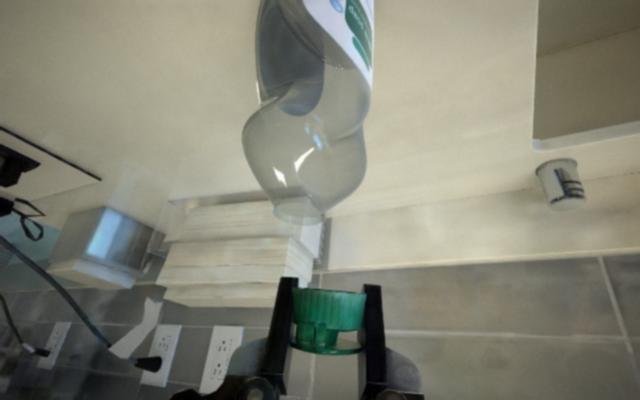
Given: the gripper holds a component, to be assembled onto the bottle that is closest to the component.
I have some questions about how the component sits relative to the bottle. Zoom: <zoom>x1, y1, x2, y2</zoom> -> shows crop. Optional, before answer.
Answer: <zoom>230, 150, 470, 390</zoom>
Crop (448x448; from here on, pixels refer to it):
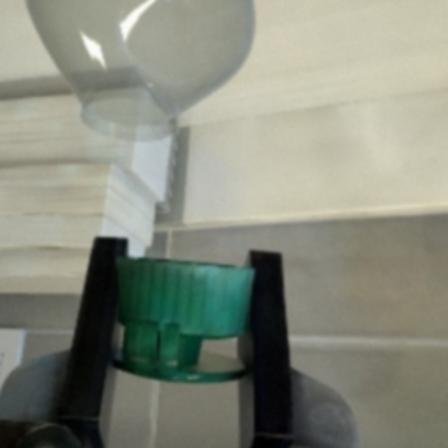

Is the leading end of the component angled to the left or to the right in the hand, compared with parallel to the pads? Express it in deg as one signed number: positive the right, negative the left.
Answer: 0.3

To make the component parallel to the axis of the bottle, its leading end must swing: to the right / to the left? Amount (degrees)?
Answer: Right, 0.6 degrees

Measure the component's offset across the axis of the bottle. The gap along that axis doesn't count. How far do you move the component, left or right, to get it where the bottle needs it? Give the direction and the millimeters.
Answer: 16 mm left

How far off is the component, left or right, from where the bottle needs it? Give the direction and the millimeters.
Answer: 16 mm right

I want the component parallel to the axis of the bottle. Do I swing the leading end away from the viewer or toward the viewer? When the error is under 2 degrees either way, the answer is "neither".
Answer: Away

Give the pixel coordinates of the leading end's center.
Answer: (185, 261)

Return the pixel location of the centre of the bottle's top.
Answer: (130, 105)

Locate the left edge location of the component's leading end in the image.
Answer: (115, 255)

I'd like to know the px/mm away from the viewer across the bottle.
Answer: 1.9

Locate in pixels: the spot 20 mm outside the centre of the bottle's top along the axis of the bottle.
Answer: (120, 184)

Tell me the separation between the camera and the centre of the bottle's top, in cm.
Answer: 14.7 cm

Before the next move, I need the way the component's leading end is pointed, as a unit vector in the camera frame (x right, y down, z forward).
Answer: [0.09, -0.96, 0.25]

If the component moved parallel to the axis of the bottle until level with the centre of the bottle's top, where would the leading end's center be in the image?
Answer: (196, 110)

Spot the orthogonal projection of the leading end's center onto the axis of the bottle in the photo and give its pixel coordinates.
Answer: (111, 255)

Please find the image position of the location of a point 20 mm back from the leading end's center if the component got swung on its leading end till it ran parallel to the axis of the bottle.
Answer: (177, 364)

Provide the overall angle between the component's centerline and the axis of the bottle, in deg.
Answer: 14.0 degrees
